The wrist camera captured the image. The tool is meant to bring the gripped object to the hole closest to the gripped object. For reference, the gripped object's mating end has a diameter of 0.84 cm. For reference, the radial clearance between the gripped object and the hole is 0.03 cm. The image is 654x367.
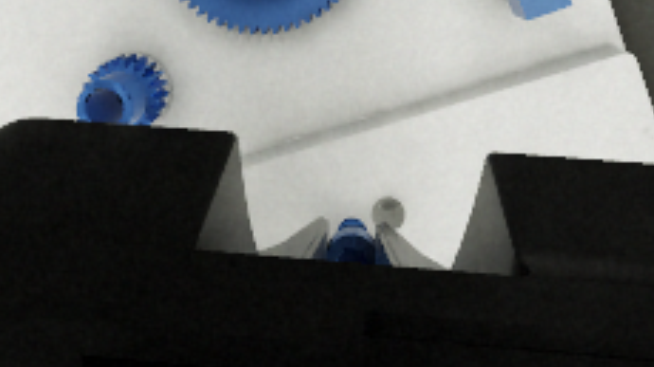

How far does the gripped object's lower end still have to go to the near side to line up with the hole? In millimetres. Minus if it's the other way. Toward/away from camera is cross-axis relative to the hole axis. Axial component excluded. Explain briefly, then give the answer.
Leading end at [352, 233], hole at [388, 214]
Gap along the axis ≈ 2.8 mm
Pushed straight in, it lands at [352, 228]
Its miss has a component of 15.8 px to the far side
Scale that way ≈ 3.78 px/mm
Offset = 15.8 / 3.78 = 4.2 mm
Final answer: 4.2

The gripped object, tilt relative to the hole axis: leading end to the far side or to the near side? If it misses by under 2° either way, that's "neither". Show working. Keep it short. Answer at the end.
Leading end at [352, 233]
20 mm back along its center line: [350, 253]
If it were straight, that would be at [349, 272]
The difference has a component of 17.7 px to the near side
At about 4.34 px/mm, that's 17.7 / 4.34 = 4.1 mm
Its tail end leans asin(4.1 / 20) = 12° that way, so its leading end points to the far side
Final answer: far side

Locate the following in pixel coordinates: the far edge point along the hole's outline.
[387, 231]

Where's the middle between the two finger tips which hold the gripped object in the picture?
[349, 235]

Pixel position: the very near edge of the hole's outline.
[388, 197]

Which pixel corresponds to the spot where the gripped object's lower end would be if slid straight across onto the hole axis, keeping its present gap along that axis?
[388, 219]
